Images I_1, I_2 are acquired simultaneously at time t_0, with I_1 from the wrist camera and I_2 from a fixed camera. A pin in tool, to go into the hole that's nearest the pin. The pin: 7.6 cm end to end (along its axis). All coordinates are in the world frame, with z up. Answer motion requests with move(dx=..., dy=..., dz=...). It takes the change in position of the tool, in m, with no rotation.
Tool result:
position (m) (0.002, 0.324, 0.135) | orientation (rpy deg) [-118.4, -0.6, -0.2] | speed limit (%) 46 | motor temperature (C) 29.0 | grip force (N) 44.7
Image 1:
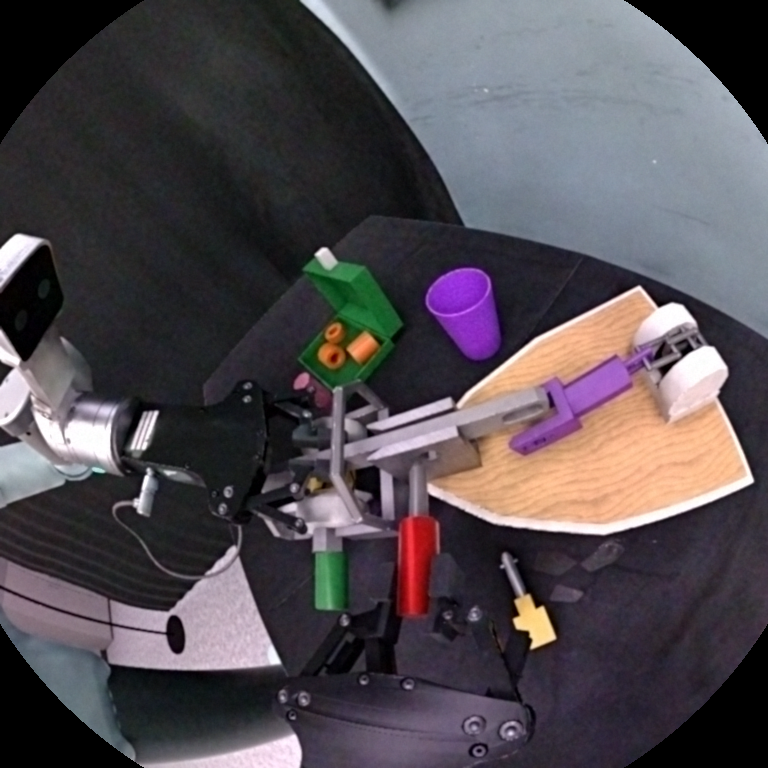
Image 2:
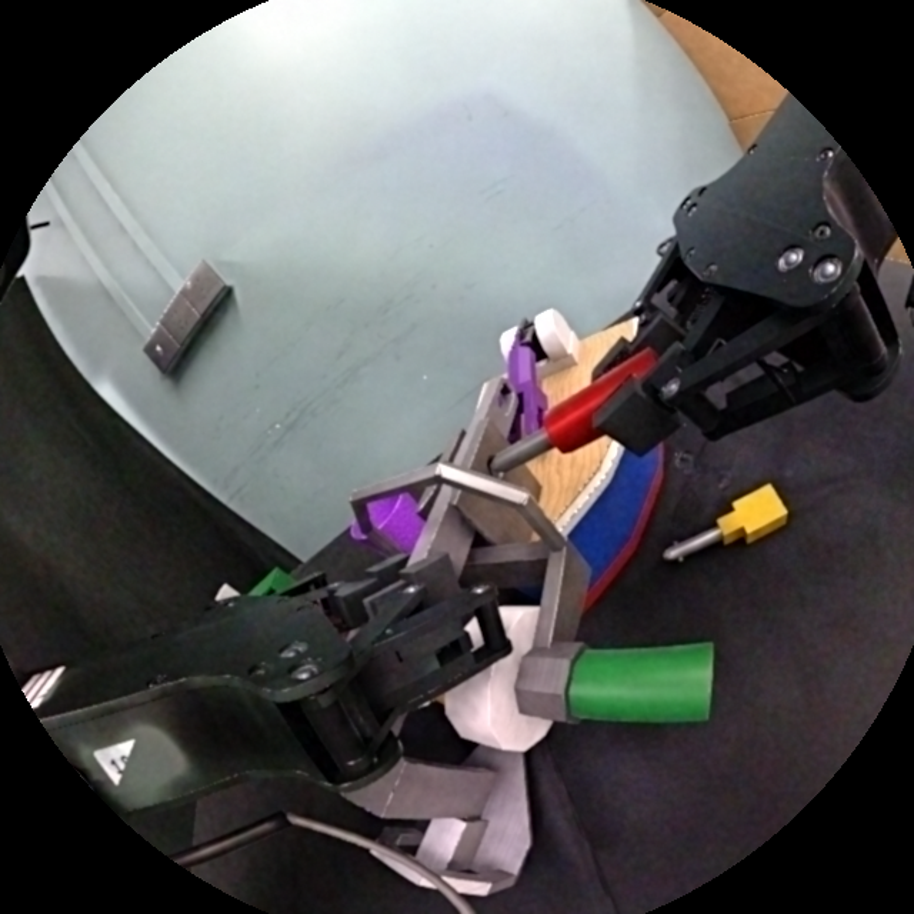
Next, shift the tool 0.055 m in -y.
move(dx=0.000, dy=-0.055, dz=0.000)
